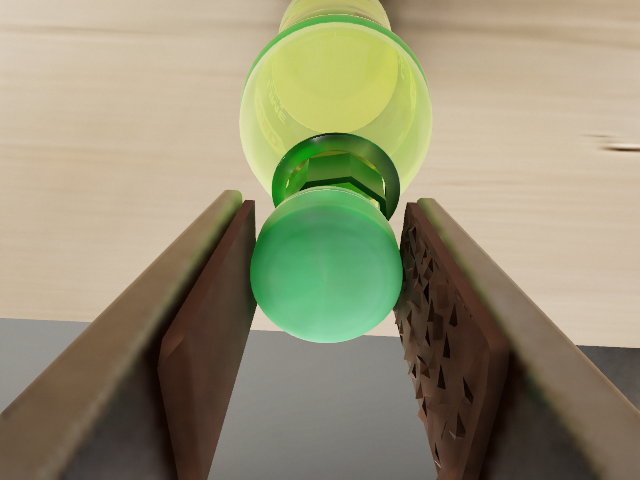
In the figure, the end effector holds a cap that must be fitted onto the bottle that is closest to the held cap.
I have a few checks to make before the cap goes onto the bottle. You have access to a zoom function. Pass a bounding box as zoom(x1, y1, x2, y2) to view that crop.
zoom(180, 130, 440, 390)
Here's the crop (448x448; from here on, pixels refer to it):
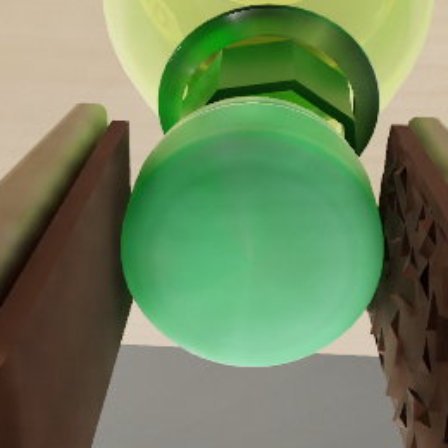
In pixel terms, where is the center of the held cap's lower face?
(252, 206)
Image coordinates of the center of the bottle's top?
(268, 161)
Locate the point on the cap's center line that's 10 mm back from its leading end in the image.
(251, 241)
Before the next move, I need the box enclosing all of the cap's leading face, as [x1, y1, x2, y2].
[139, 96, 367, 303]
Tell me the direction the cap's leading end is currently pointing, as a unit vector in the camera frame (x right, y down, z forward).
[0.03, -0.39, 0.92]
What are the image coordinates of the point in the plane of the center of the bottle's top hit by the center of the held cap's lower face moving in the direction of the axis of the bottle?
(253, 182)
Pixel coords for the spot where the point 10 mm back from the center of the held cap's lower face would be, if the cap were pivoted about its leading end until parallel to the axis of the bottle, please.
(251, 257)
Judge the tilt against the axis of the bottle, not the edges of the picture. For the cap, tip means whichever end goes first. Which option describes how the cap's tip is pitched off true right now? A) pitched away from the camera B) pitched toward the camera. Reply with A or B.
A
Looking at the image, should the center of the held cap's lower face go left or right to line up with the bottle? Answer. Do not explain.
right
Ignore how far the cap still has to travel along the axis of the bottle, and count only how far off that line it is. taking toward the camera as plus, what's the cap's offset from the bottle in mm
-3 mm
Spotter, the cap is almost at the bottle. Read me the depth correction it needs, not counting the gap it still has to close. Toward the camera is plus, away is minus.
+3 mm
